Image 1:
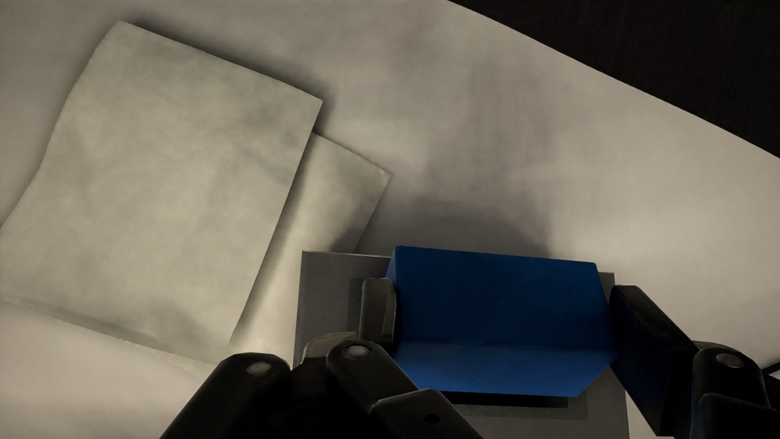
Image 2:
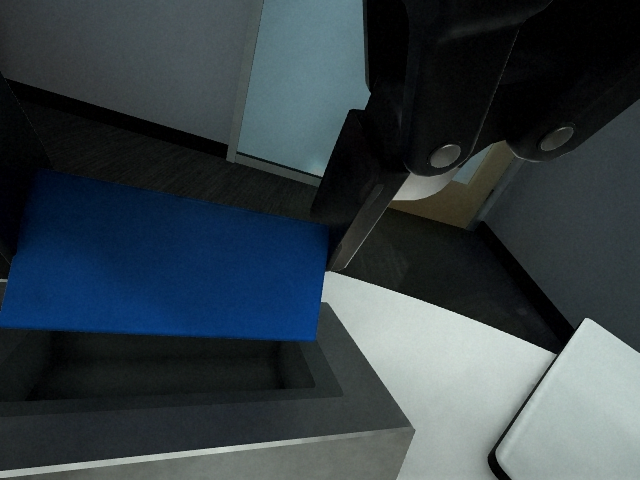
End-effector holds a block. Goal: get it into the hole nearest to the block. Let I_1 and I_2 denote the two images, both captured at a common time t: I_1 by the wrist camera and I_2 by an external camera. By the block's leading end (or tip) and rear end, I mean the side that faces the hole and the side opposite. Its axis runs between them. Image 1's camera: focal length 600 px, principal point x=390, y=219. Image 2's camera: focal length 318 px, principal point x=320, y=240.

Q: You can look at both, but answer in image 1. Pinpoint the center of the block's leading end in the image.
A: x=474, y=347

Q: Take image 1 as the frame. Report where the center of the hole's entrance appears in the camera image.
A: x=468, y=348

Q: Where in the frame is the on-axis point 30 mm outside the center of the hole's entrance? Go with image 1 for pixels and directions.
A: x=499, y=335

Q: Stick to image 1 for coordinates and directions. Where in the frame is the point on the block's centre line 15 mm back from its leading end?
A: x=490, y=322

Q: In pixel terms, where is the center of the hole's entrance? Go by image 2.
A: x=180, y=344

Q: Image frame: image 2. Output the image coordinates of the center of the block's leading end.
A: x=183, y=322

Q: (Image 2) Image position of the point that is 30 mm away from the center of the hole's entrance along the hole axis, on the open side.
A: x=196, y=231

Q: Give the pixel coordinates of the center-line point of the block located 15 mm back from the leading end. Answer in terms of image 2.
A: x=194, y=261

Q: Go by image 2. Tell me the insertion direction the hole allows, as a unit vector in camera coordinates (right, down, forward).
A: [-0.24, 0.94, 0.25]

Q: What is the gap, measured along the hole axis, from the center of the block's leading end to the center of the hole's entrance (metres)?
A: 0.0066

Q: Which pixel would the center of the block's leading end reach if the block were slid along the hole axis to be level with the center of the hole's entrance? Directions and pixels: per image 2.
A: x=180, y=345

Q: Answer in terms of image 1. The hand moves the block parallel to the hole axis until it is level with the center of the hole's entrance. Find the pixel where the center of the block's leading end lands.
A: x=468, y=350

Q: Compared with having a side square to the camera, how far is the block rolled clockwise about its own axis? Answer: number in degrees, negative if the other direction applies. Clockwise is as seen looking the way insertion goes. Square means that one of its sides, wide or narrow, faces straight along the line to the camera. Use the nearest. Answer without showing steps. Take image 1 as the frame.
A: -35.3

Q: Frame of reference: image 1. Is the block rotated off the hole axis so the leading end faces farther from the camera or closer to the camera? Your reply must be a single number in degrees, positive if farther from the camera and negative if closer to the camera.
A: -10.3
